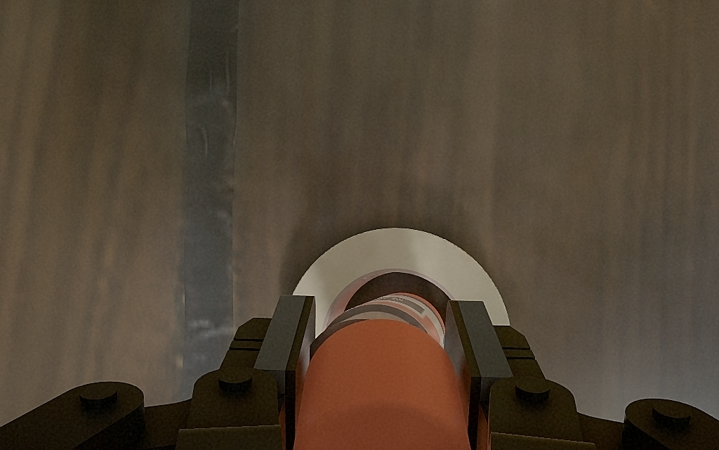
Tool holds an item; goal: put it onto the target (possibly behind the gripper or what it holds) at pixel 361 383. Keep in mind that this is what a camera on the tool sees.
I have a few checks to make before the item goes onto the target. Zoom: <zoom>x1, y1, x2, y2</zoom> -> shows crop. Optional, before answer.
<zoom>220, 180, 490, 450</zoom>
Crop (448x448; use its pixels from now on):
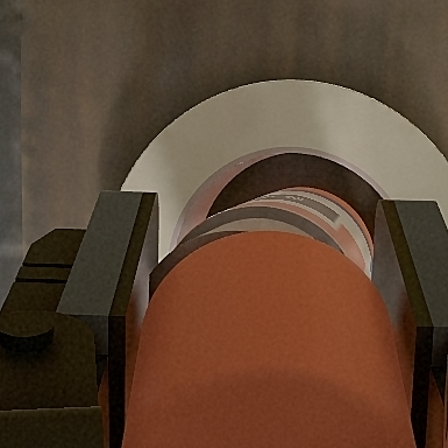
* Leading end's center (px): (266, 348)
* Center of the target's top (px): (234, 337)
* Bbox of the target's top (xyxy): [129, 229, 342, 446]
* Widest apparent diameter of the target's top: 217 px
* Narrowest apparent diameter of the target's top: 209 px
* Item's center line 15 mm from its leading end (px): (267, 422)
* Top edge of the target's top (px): (234, 229)
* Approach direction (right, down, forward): [0.13, 0.05, 0.99]
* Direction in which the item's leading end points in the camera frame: [0.02, -0.27, 0.96]
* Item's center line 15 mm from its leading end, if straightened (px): (250, 372)
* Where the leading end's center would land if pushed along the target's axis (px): (272, 339)
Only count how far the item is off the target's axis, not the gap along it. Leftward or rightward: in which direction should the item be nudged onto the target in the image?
Leftward
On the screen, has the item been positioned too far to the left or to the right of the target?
It has been positioned too far to the right.
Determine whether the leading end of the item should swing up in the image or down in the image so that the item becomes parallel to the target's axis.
Down
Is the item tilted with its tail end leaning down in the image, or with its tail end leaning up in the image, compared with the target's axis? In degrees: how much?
Down, 19°
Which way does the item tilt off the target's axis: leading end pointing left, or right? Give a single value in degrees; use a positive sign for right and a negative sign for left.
-6
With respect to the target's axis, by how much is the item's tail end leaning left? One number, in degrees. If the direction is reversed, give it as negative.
-6
